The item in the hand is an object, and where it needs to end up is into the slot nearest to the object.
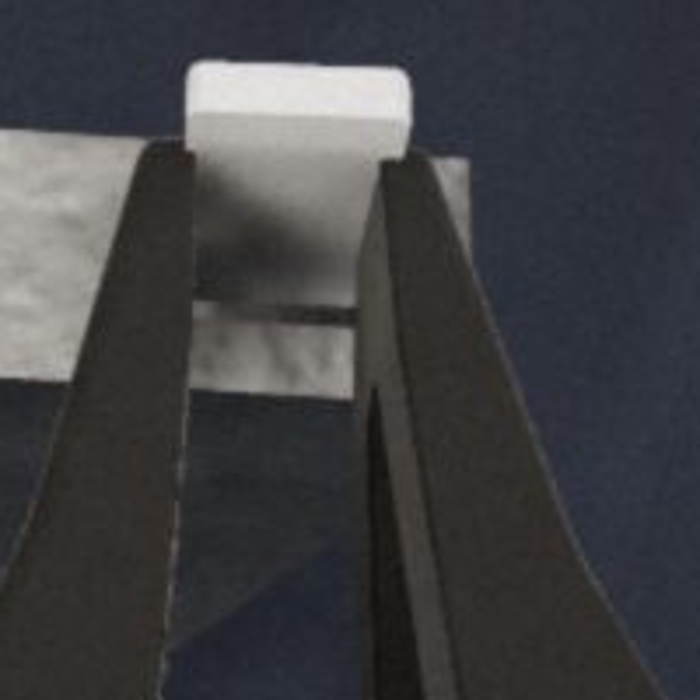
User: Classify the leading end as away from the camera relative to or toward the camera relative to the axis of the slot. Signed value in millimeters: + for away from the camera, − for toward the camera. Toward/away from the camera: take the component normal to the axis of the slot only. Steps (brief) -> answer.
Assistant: Leading end at (273, 279), slot at (263, 267)
Gap along the axis ≈ 2.1 mm
Pushed straight in, it lands at (270, 288)
Its miss has a component of 17.7 px toward the camera
Scale that way ≈ 12.16 px/mm
Offset = 17.7 / 12.16 = 1.5 mm
Answer: -1.5

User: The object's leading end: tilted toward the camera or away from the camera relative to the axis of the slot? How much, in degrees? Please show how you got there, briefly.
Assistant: If it were straight, the object would be seen about 21° from end-on
It's seen about 26° from end-on
Its back end leans 26 - 21 = 5° away from the camera, so its leading end points toward the camera
Answer: Toward, 5°

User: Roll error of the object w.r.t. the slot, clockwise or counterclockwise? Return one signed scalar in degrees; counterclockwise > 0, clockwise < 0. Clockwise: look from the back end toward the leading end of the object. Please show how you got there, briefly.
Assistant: Across its leading end, its midline runs from (180, 275) to (366, 283)
Matched to the slot, that would run from (180, 275) to (366, 283)
So it's rolled about 0°
Answer: 0
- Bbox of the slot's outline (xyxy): [138, 206, 385, 330]
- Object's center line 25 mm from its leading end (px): (296, 111)
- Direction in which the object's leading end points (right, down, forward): [0.00, 0.48, 0.88]
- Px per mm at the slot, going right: 13.1
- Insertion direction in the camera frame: [-0.05, 0.40, 0.92]
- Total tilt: 6°
